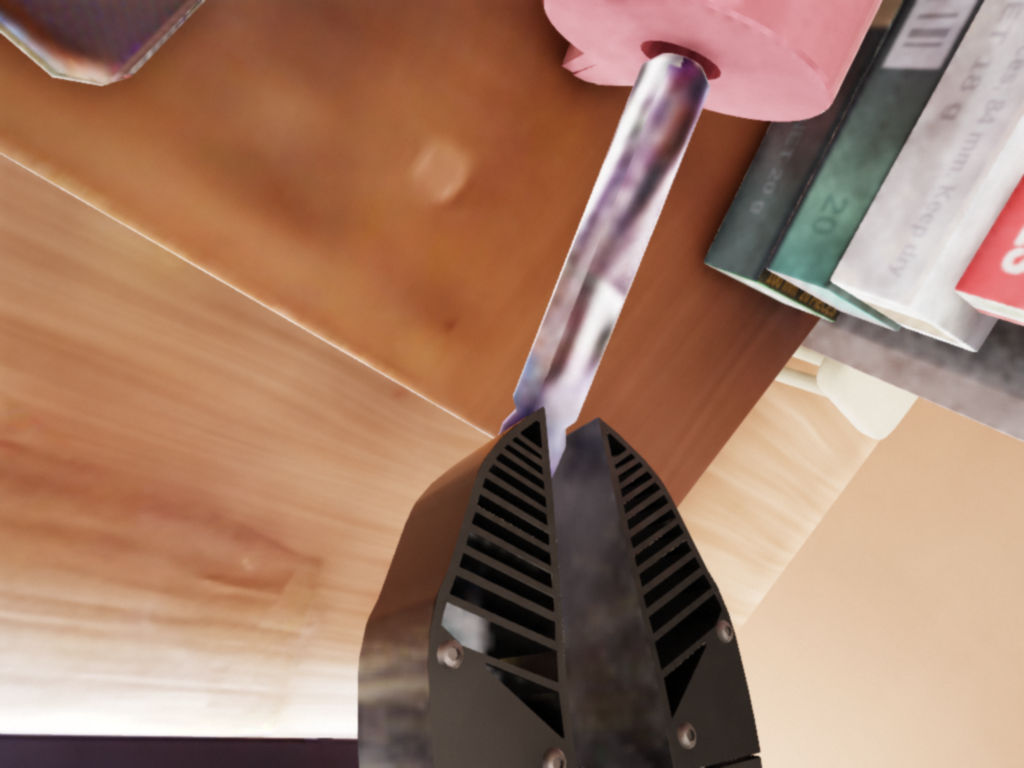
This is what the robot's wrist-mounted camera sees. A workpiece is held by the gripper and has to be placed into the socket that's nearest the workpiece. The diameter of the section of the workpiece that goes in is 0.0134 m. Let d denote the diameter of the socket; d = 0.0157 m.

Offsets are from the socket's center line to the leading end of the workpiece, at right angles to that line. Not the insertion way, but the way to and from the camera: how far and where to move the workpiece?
5 mm farther from the camera
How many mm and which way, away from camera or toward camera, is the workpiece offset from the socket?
5 mm toward the camera.
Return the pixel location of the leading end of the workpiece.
(681, 63)
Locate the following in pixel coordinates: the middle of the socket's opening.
(680, 60)
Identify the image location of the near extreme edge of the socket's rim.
(685, 47)
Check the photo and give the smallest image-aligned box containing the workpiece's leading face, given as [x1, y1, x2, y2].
[652, 48, 710, 76]
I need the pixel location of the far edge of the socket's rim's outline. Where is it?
(675, 72)
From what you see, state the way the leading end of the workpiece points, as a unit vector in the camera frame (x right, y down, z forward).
[0.34, -0.91, -0.25]
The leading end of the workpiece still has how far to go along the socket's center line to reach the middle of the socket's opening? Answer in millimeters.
2 mm
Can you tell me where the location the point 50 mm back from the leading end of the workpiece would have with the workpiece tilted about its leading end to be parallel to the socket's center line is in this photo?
(572, 322)
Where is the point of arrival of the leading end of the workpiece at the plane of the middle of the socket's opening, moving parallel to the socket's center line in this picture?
(685, 52)
